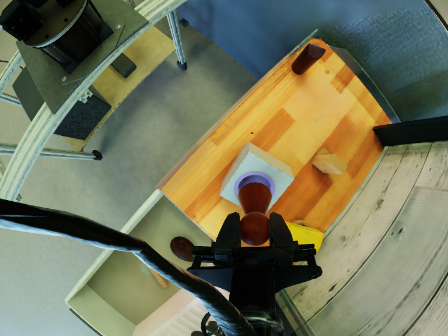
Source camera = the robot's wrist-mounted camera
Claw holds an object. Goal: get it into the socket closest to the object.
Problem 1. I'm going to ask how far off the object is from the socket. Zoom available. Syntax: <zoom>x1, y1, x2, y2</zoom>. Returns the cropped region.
<zoom>200, 170, 310, 280</zoom>
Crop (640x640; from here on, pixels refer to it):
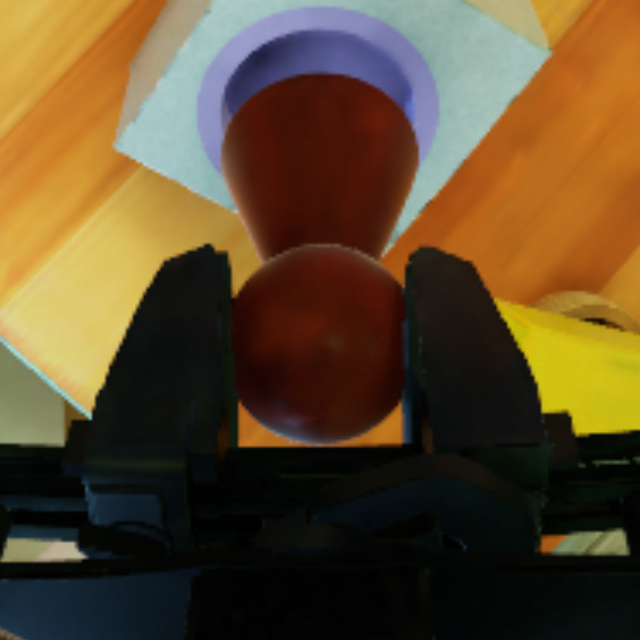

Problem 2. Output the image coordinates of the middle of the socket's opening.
(317, 116)

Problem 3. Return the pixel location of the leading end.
(319, 156)

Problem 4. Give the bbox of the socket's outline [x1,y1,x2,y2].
[220, 29, 414, 196]

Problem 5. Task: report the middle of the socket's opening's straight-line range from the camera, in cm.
26.6 cm

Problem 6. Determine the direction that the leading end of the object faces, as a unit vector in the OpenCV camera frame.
[0.12, -0.41, 0.90]

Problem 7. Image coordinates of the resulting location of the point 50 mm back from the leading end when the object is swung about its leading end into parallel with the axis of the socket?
(325, 319)

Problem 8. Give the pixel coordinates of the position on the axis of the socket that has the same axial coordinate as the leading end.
(320, 172)

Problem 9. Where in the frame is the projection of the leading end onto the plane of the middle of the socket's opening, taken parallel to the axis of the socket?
(317, 101)

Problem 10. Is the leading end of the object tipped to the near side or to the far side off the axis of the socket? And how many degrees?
far side, 0.1 degrees

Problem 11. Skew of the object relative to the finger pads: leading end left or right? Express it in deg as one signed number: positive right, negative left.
-0.4

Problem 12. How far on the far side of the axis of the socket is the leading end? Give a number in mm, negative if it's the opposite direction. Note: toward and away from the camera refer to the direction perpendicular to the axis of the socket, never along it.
-4
